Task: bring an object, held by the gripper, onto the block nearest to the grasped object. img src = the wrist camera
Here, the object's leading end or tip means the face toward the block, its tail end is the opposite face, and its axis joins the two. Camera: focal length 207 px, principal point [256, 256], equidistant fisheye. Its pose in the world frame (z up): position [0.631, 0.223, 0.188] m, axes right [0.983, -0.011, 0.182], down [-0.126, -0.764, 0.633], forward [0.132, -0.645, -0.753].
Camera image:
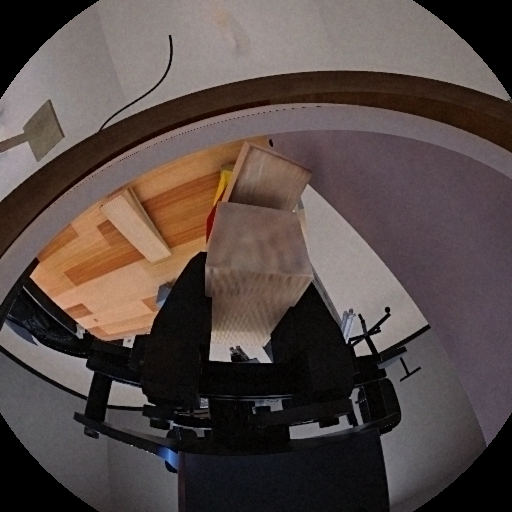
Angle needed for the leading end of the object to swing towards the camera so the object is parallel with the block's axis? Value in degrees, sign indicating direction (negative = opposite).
-7

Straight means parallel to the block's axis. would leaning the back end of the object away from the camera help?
no

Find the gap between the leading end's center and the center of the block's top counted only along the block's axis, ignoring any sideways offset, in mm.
7.1 mm

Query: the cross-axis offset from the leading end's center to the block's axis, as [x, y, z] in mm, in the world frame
[-0.5, 1.8, 0.0]

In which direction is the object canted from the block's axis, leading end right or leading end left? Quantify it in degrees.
right, 10 deg

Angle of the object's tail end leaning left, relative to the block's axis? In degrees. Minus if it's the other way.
10

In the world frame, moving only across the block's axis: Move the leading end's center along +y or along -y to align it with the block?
+y

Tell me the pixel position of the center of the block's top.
[242, 249]

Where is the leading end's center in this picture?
[245, 261]

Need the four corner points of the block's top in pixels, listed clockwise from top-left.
[249, 144], [314, 172], [239, 309], [193, 303]

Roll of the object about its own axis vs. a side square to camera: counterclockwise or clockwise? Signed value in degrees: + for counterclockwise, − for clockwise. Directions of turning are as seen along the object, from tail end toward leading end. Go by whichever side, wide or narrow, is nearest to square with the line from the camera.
-8

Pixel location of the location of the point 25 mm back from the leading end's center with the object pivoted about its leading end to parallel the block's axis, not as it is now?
[255, 306]

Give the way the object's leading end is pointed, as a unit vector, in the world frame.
[0.16, 0.14, -0.98]

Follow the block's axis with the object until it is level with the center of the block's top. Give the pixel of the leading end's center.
[243, 251]

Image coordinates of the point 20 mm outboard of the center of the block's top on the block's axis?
[248, 279]

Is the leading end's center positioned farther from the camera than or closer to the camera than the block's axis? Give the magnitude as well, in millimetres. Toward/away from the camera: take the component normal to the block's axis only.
farther, 1.8 mm

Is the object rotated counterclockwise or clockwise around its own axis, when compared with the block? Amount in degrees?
counterclockwise, 13 deg

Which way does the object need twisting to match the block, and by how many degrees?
Clockwise, 13°

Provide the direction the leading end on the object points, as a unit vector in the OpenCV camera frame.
[-0.02, -0.74, 0.67]

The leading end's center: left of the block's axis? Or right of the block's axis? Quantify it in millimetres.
right, 0.3 mm

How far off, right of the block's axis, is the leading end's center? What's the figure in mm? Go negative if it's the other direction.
0.3

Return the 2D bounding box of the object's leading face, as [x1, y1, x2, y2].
[212, 199, 297, 298]
